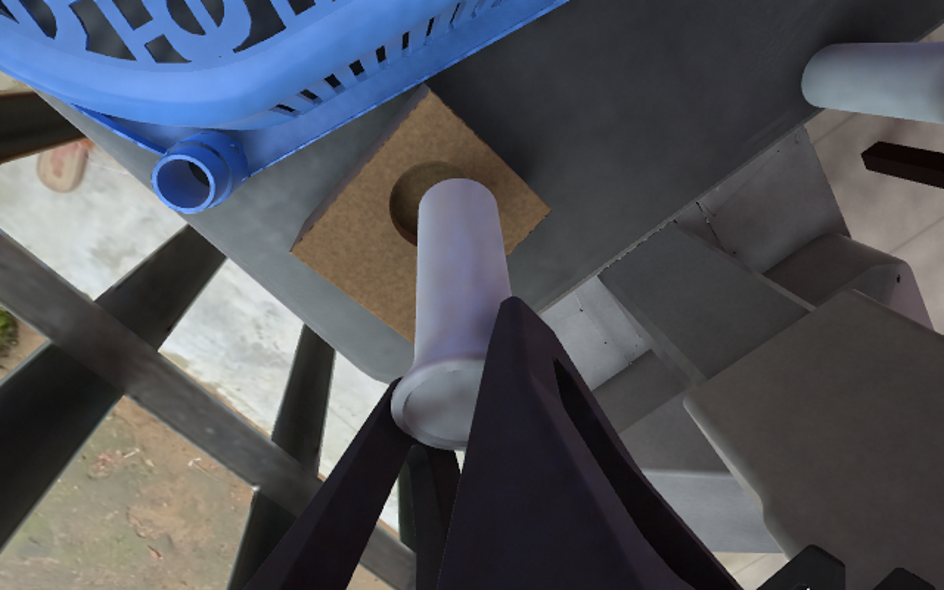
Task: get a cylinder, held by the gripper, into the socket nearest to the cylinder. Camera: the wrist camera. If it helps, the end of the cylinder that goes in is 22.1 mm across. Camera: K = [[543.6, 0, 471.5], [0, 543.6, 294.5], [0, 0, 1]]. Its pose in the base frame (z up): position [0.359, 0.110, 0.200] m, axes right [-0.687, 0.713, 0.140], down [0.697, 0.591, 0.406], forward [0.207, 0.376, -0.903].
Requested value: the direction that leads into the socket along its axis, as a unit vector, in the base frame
[0.00, 0.00, -1.00]
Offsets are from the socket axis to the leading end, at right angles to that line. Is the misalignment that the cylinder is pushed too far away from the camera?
No
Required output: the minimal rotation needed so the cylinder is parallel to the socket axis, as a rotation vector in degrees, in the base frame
[11, -18, 0]
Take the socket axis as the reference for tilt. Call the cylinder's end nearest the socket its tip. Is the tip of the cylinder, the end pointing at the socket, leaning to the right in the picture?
Yes
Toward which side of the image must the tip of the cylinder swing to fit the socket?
Left
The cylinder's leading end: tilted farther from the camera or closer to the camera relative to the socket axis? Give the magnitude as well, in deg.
closer, 18°
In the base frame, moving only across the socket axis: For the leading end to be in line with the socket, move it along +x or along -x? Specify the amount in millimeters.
+x, 5.9 mm
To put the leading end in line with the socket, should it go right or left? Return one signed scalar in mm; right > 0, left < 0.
-6.0
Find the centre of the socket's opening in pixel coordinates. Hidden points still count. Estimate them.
(435, 206)
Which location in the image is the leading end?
(458, 211)
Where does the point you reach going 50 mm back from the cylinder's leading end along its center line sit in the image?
(467, 347)
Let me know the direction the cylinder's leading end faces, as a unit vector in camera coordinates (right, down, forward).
[-0.06, -0.70, 0.71]
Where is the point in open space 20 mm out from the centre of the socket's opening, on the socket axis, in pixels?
(440, 225)
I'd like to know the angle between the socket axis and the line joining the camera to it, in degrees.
16°
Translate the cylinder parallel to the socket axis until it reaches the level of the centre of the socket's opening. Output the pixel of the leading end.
(451, 196)
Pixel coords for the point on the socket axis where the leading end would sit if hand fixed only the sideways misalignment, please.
(439, 222)
